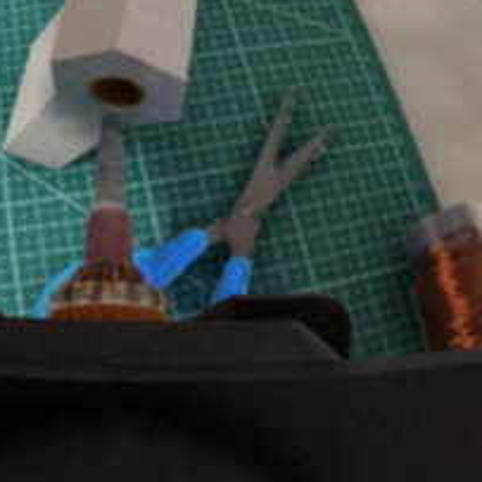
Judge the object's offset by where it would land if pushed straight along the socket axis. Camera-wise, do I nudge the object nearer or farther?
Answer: nearer
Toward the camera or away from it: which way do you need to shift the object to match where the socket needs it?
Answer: Toward
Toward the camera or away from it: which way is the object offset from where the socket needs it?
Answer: Away
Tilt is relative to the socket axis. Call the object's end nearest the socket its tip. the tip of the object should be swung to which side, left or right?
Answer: right
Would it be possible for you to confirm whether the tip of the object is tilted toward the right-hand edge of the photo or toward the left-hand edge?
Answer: It is tilted toward the left-hand edge.
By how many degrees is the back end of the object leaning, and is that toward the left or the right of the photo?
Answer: 9°, toward the right.
